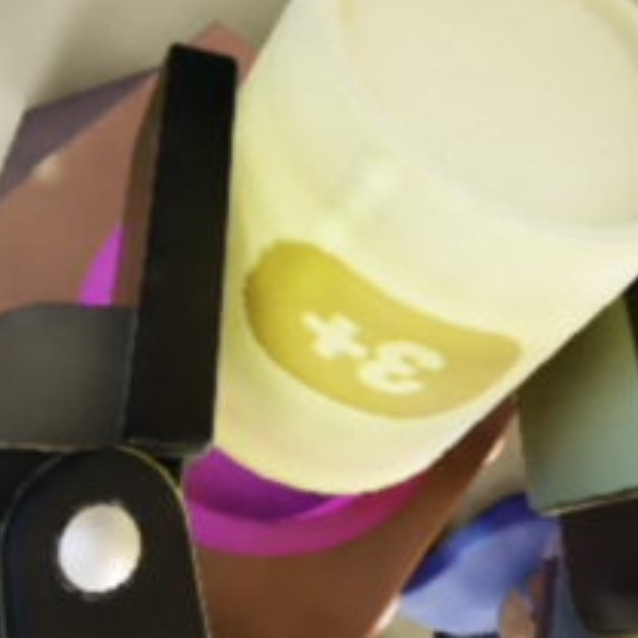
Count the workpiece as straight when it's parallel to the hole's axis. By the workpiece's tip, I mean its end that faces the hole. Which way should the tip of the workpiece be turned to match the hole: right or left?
Right
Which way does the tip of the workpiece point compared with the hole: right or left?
Left
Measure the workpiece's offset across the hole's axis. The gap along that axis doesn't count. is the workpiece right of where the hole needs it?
yes
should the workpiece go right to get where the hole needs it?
no
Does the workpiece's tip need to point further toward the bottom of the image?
No
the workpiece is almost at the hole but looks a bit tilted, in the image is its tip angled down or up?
its tip is angled down.
